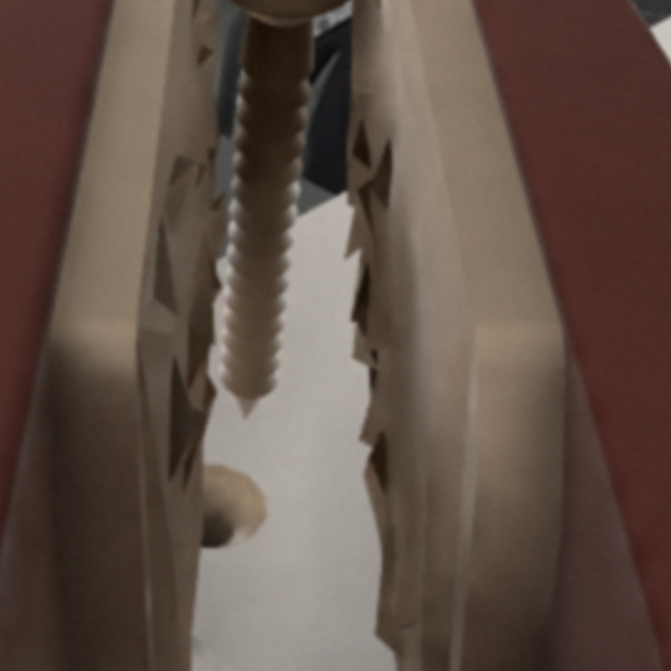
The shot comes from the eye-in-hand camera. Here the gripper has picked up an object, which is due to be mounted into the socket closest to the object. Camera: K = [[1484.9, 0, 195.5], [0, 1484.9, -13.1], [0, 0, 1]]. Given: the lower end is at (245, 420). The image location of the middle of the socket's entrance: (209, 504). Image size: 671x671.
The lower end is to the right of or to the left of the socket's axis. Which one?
right
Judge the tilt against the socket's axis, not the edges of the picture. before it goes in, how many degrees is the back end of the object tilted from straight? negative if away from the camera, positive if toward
+16°
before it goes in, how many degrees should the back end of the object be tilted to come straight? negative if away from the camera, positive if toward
-16°
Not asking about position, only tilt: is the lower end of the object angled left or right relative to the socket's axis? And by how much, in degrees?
0°
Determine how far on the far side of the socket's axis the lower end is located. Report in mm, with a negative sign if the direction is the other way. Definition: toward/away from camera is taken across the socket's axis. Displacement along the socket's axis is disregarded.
-3
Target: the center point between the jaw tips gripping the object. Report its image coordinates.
(282, 8)
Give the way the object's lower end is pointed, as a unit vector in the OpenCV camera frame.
[-0.03, 0.76, 0.65]
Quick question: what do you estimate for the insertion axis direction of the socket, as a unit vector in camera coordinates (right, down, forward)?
[-0.06, 0.91, 0.42]
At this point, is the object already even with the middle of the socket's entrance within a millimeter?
no
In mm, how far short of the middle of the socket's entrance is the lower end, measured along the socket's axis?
10 mm
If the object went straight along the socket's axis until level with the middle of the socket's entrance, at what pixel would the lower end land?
(233, 546)
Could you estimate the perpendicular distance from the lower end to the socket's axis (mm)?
4 mm
